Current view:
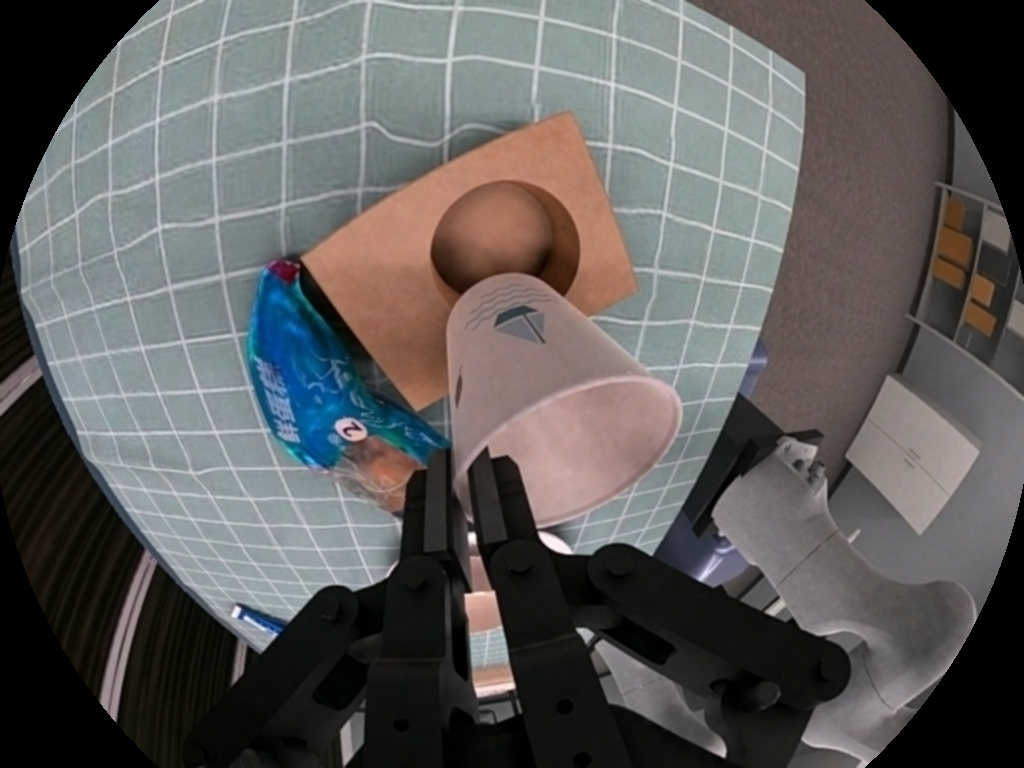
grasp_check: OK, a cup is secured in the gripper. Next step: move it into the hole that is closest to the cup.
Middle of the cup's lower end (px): [504, 324]
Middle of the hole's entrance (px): [508, 256]
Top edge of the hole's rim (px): [508, 179]
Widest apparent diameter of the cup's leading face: 116 px
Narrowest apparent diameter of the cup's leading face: 92 px
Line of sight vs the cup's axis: 37 deg
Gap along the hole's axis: 6.5 mm
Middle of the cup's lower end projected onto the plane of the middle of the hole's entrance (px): [501, 319]
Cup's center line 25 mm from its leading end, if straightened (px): [517, 348]

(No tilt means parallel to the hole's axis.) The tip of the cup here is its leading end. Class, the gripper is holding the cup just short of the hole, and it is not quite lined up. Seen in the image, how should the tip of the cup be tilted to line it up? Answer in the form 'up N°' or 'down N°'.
down 12°

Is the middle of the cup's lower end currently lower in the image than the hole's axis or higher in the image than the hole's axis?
Lower

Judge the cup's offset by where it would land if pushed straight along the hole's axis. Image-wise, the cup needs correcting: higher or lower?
Higher

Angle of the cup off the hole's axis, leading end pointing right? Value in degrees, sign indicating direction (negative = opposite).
-4
